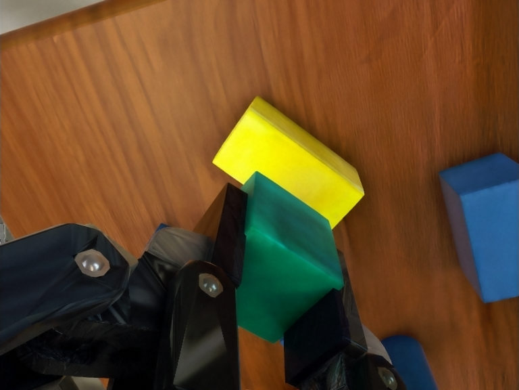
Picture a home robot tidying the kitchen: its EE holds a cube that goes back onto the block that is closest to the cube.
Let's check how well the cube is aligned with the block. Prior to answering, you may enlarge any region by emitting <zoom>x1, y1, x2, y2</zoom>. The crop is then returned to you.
<zoom>120, 10, 420, 310</zoom>
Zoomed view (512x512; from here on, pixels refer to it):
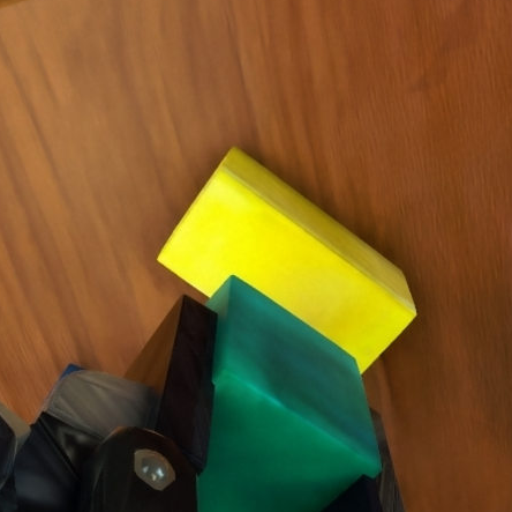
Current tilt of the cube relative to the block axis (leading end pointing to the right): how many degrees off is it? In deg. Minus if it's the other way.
-4
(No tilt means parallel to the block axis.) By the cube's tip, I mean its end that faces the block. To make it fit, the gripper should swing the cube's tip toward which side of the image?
Right
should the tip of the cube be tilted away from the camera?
yes
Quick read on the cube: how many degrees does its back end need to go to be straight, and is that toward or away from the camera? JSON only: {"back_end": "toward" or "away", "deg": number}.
{"back_end": "toward", "deg": 4}
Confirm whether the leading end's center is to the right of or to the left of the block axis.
Left
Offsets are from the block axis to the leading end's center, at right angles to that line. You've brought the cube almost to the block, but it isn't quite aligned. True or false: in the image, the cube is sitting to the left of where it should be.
True
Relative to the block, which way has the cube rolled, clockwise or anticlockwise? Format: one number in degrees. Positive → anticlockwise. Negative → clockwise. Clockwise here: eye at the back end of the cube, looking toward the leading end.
-2
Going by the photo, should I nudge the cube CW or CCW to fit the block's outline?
Nudge it 2° CCW.
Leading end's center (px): (248, 367)
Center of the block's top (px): (287, 288)
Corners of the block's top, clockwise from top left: (219, 167), (419, 315), (345, 392), (154, 261)
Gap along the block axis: 40.0 mm
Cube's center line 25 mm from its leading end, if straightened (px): (236, 448)
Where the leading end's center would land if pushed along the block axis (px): (260, 286)
